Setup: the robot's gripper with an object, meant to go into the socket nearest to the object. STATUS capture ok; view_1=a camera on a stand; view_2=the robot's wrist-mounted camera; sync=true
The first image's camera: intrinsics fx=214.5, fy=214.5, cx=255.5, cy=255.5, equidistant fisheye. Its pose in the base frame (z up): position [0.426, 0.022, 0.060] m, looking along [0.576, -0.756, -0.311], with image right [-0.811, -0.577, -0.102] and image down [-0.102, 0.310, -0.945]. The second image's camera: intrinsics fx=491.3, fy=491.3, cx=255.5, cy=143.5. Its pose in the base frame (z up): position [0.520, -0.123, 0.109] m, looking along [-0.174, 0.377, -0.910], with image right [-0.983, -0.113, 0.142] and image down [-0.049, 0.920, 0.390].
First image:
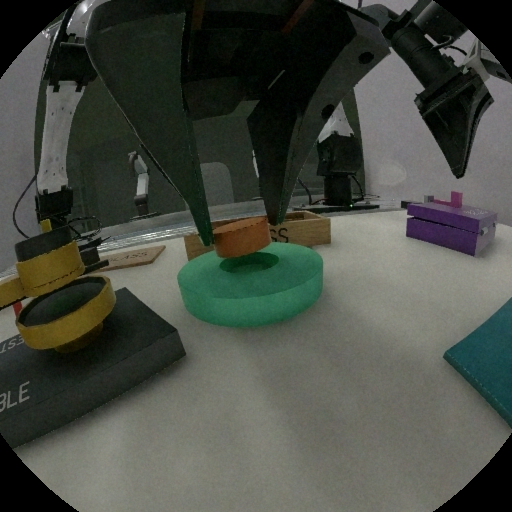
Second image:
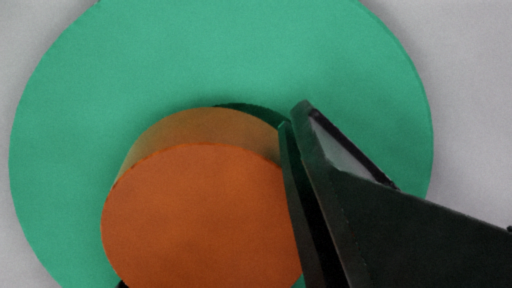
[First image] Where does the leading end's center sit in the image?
(243, 247)

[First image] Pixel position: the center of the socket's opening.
(249, 261)

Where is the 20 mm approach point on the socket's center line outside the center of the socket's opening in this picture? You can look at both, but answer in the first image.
(245, 229)

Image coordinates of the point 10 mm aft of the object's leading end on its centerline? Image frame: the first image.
(239, 232)

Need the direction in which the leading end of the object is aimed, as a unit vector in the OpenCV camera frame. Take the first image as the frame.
[0.23, 0.93, 0.29]

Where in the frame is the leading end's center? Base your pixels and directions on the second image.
(213, 192)

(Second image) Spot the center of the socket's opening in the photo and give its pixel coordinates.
(234, 186)

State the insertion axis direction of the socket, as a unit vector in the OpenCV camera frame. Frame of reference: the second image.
[-0.14, -0.39, 0.91]

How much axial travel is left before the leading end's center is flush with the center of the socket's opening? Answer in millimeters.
7.8 mm

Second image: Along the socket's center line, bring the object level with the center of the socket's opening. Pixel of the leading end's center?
(211, 174)

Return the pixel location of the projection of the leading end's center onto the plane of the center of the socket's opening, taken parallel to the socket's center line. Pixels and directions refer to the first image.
(245, 259)

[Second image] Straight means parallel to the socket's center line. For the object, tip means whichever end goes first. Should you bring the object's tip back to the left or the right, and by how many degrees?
The left, 7°

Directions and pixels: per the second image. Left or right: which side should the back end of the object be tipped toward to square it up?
Right

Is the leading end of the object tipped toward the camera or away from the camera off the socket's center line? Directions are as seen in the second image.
Toward

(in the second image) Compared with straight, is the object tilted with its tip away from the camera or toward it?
It's tilted with its tip toward the camera.

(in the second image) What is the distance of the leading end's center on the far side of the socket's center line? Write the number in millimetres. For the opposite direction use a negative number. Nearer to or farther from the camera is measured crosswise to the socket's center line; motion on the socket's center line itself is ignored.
-3.8

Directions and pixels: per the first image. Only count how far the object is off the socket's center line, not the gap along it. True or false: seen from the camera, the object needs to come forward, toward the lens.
True
